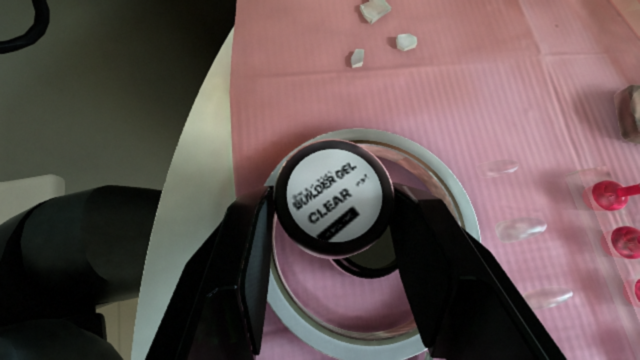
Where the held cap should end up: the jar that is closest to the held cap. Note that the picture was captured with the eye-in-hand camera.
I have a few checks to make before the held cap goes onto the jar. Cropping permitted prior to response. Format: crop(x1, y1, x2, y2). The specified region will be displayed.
crop(160, 60, 430, 330)
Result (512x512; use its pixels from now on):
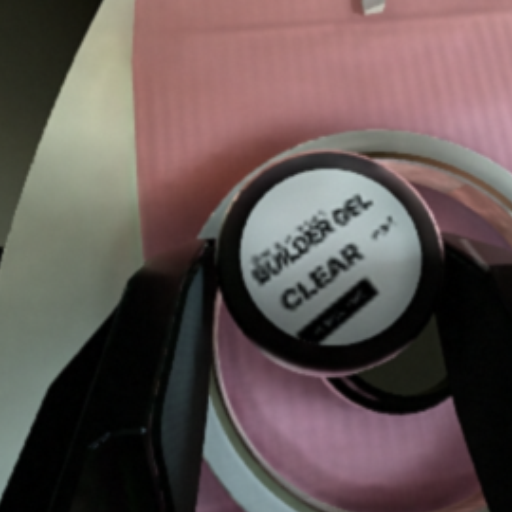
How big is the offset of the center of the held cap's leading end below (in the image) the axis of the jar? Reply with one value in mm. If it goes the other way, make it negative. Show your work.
Leading end at (325, 274), jar at (406, 315)
Gap along the axis ≈ 4.4 mm
Pushed straight on, it lands at (323, 278)
Its miss has a component of 36.0 px toward the top of the picture
Scale that way ≈ 5.2 px/mm
Offset = 36.0 / 5.2 = 6.9 mm
=> -6.9
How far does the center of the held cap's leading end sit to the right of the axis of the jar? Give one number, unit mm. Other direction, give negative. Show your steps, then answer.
Leading end at (325, 274), jar at (406, 315)
Gap along the axis ≈ 4.4 mm
Pushed straight on, it lands at (323, 278)
Its miss has a component of 81.8 px to the left
Scale that way ≈ 5.2 px/mm
Offset = 81.8 / 5.2 = 15.7 mm
=> -15.7
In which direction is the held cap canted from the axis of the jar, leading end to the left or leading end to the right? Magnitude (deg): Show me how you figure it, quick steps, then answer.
Leading end at (325, 274)
10 mm back along its center line: (329, 261)
If it were straight, that would be at (330, 261)
The difference has a component of 0.5 px to the left
At about 5.95 px/mm, that's 0.5 / 5.95 = 0.1 mm
Its tail end leans asin(0.1 / 10) = 1° that way, so its leading end points to the right
=> right, 1°
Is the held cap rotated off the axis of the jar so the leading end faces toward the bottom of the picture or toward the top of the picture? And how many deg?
0°
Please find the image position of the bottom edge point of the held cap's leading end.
(326, 377)
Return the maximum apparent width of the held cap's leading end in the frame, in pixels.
201 px
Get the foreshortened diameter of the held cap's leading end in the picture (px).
194 px
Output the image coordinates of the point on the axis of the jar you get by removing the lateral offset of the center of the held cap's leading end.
(411, 312)
